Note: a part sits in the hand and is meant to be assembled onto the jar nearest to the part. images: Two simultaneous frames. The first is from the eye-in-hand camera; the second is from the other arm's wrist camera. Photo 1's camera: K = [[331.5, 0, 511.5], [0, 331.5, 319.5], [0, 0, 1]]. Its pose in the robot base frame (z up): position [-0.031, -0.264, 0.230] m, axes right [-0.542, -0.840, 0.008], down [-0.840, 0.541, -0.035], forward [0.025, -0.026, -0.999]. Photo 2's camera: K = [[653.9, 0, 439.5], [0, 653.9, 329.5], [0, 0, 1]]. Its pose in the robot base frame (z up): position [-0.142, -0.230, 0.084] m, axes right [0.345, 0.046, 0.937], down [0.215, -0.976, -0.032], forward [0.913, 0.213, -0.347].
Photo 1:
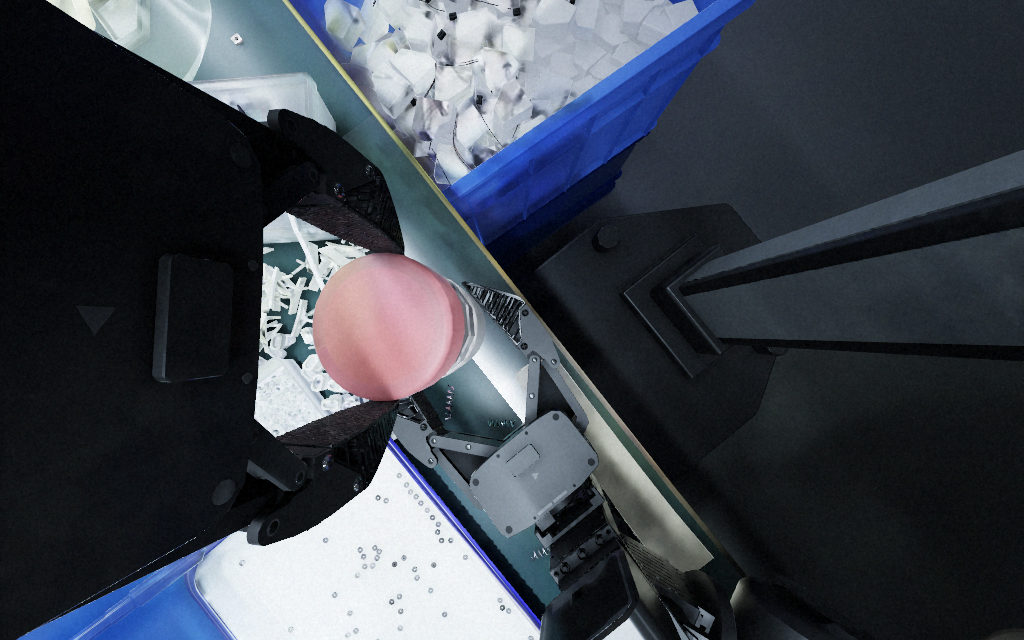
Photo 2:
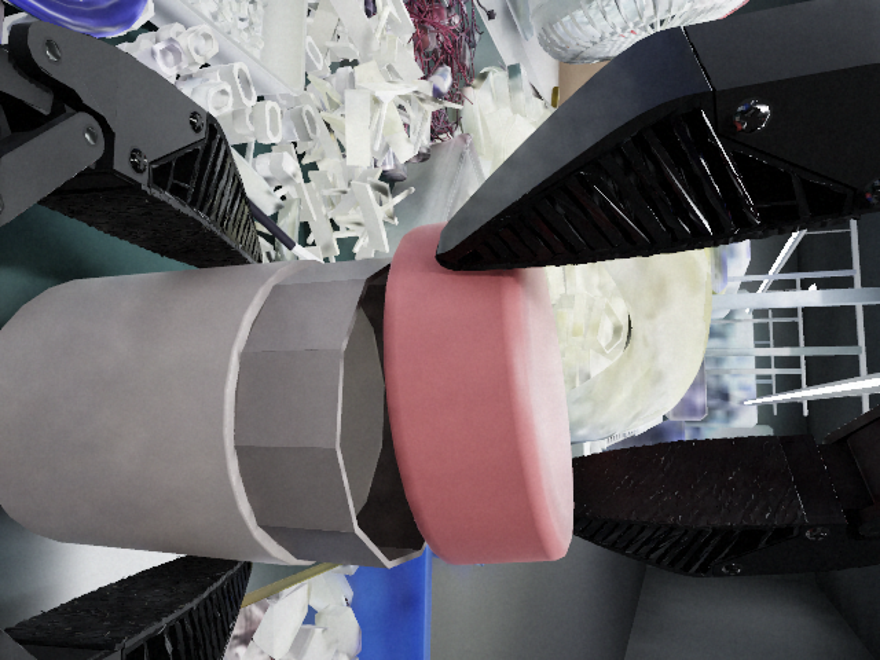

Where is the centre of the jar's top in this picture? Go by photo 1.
(413, 326)
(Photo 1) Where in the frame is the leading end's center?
(401, 326)
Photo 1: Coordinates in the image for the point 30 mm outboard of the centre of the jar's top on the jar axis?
(396, 325)
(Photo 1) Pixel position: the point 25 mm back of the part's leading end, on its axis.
(379, 326)
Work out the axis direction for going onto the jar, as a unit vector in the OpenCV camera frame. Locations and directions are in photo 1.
[-0.01, 0.04, 1.00]
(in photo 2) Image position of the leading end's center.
(441, 391)
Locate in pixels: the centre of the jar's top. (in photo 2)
(411, 408)
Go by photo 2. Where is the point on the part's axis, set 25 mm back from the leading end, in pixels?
(544, 379)
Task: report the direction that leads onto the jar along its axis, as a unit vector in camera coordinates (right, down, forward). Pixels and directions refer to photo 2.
[-0.94, 0.03, 0.35]
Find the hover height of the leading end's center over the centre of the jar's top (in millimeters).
6.5 mm
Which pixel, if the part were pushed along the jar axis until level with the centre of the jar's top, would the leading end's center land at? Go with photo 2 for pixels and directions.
(416, 391)
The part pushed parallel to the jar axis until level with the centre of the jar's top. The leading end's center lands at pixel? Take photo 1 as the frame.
(404, 326)
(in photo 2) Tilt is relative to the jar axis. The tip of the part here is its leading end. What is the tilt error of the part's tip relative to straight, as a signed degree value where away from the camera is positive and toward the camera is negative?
-5°
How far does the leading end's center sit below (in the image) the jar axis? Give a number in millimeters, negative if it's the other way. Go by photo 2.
-4.1
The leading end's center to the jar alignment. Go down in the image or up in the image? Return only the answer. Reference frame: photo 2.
down
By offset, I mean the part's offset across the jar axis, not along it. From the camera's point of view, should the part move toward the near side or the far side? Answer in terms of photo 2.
Toward the near side.
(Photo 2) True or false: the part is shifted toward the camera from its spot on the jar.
False
